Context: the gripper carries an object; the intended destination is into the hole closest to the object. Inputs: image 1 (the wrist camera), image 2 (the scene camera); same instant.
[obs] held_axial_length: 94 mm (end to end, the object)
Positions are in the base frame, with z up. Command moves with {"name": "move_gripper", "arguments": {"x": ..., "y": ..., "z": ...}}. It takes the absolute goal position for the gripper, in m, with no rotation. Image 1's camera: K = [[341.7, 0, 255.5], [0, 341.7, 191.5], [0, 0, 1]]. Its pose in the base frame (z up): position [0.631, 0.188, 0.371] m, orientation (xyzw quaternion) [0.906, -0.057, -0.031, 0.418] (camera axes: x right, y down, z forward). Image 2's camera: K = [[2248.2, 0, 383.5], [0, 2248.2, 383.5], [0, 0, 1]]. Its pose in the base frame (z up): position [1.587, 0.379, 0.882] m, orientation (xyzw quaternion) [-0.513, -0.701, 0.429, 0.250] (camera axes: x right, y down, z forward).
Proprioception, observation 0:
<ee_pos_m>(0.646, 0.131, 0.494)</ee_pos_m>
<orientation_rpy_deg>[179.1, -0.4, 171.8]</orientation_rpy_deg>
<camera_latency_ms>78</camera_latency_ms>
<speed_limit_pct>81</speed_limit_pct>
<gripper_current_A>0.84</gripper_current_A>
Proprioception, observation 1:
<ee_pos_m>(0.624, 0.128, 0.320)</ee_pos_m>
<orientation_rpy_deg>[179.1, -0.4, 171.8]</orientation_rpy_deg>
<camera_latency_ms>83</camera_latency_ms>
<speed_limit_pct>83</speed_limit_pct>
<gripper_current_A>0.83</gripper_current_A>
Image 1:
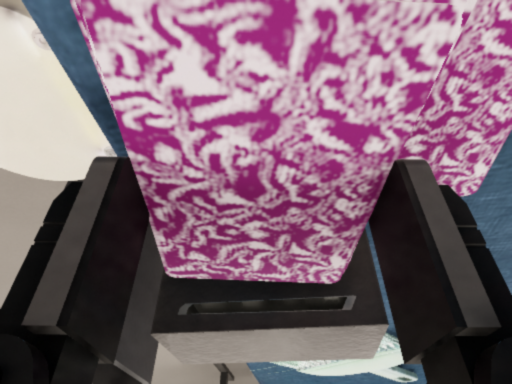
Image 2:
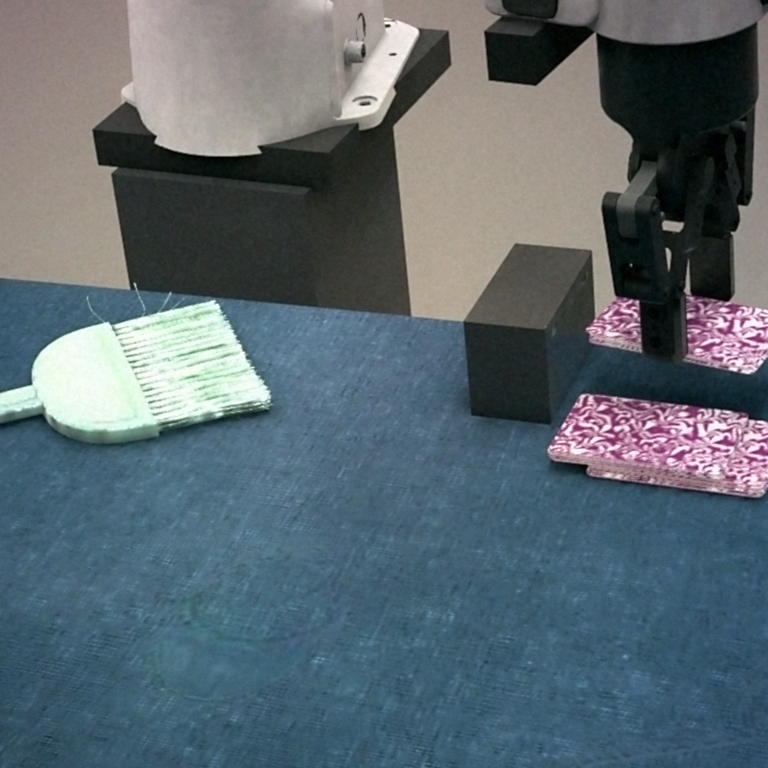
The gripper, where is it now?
(0.624, 0.128, 0.320)
